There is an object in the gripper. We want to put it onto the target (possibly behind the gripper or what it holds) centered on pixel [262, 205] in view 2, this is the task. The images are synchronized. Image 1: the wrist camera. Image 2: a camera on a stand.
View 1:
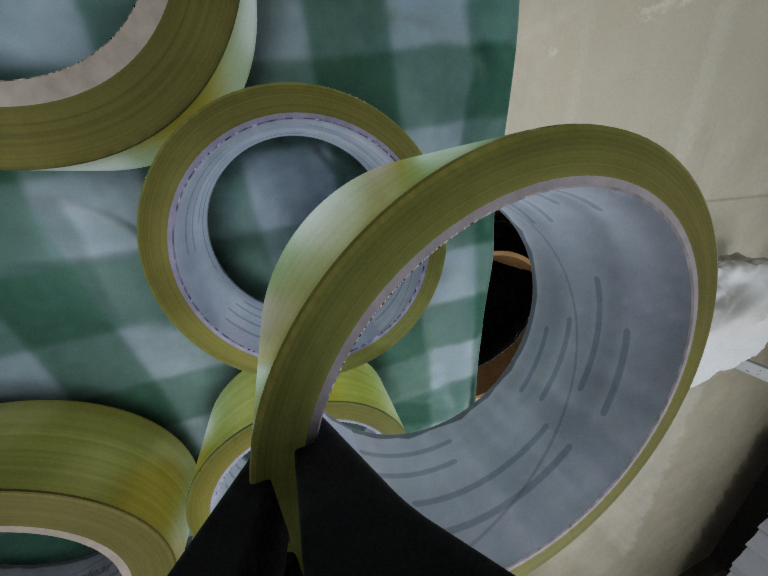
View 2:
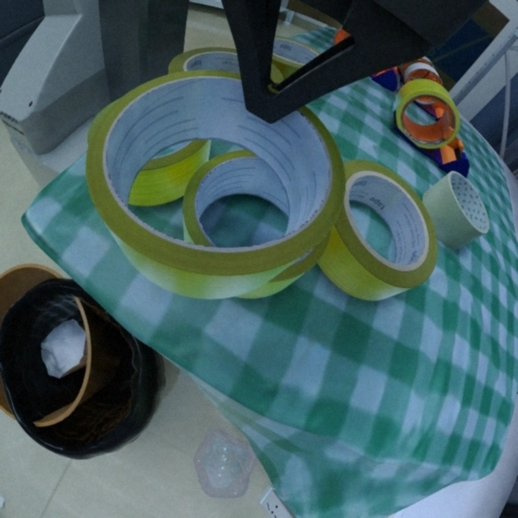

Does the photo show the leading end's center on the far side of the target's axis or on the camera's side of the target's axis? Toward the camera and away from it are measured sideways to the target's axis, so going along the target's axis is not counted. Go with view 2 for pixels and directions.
Camera's side

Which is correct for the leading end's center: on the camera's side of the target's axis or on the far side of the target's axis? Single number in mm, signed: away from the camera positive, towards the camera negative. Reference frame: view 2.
-21

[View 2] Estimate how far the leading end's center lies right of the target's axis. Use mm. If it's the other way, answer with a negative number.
-26

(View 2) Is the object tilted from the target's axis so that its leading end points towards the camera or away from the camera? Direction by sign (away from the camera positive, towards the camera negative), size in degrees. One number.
3
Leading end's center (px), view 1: [428, 325]
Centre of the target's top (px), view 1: [316, 256]
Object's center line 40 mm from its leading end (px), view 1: [539, 420]
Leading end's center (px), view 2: [210, 199]
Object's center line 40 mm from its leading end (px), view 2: [223, 139]
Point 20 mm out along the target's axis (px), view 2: [272, 185]
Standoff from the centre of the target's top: 21 mm
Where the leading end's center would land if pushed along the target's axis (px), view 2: [207, 222]
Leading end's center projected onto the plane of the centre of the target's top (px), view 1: [402, 298]

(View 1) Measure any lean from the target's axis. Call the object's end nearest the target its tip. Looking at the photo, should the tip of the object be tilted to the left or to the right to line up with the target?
To the right.

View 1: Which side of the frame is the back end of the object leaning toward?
Right
